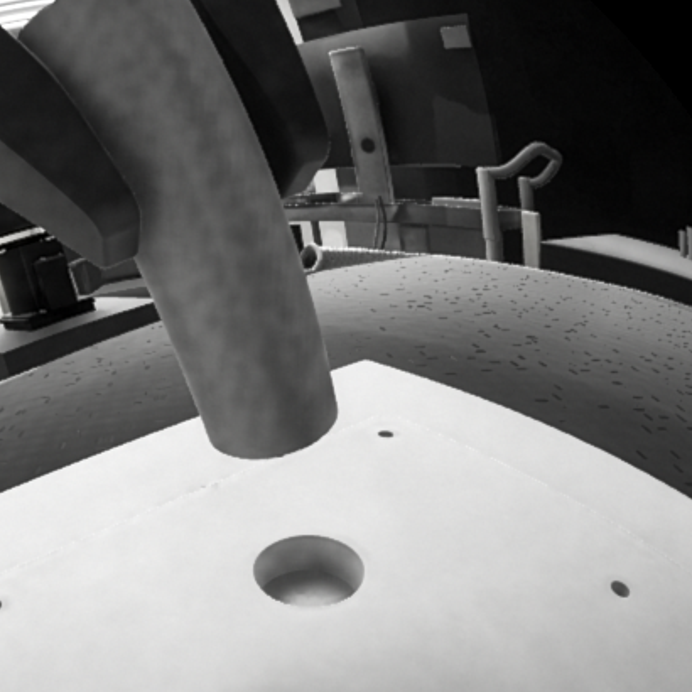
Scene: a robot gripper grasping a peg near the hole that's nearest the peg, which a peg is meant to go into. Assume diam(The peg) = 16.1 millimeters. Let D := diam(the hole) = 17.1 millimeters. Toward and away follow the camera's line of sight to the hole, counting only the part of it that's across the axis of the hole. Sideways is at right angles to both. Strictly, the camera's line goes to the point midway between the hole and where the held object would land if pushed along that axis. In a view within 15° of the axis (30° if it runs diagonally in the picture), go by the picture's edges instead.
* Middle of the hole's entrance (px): (309,567)
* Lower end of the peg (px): (273,422)
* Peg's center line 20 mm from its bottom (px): (220,261)
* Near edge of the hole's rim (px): (309,606)
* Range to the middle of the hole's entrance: 8.3 cm
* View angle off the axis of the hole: 52°
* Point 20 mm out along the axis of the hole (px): (307,446)
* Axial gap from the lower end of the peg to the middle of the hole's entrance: 2.58 cm
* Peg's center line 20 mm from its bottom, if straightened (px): (249,251)
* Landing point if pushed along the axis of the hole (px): (281,590)
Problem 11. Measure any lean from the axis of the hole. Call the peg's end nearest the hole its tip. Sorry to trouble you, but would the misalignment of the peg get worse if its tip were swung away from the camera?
Yes
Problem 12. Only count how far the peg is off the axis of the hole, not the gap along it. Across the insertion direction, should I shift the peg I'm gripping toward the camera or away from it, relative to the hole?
I should shift it away from the camera.
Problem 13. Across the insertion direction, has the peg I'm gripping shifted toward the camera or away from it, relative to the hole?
It has shifted toward the camera.
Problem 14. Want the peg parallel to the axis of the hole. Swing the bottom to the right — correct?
No
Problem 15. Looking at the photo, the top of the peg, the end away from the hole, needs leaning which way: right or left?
right
